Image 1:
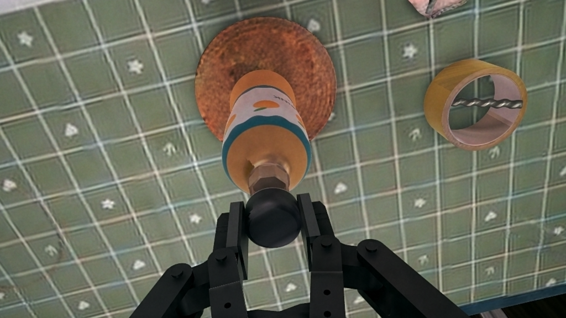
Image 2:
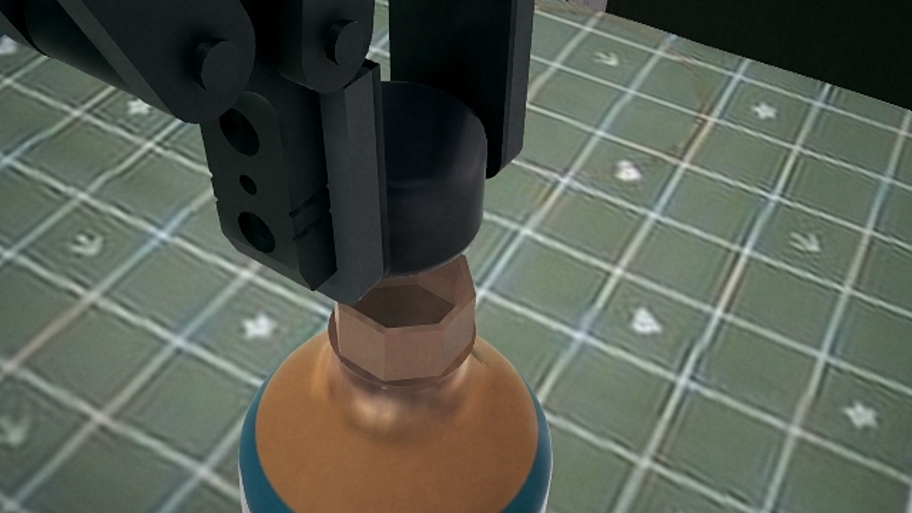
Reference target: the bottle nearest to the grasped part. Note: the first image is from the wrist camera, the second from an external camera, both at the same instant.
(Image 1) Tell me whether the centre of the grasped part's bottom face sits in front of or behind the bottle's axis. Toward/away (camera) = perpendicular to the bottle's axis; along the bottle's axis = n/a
behind
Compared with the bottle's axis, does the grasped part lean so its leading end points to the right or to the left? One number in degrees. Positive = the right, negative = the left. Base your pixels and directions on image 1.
0
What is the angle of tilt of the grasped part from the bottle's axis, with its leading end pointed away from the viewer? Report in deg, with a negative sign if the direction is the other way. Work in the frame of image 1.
-4
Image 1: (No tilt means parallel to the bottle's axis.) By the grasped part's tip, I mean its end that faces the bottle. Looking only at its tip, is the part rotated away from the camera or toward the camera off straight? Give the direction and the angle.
Toward the camera, 4°
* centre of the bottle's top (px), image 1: (269, 192)
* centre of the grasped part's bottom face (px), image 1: (271, 208)
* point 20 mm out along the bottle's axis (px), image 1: (271, 211)
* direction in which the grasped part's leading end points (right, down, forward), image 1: [-0.07, -0.49, 0.87]
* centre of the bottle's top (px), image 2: (403, 281)
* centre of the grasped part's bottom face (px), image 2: (389, 220)
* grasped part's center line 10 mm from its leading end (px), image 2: (387, 169)
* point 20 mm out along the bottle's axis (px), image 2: (407, 191)
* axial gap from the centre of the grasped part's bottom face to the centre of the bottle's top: 12.4 mm
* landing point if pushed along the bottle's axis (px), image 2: (388, 274)
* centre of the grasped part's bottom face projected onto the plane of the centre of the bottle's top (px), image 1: (270, 196)
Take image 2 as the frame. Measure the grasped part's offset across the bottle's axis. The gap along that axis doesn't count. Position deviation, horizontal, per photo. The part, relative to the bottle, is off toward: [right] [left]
Left
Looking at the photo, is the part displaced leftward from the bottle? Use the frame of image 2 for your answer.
Yes
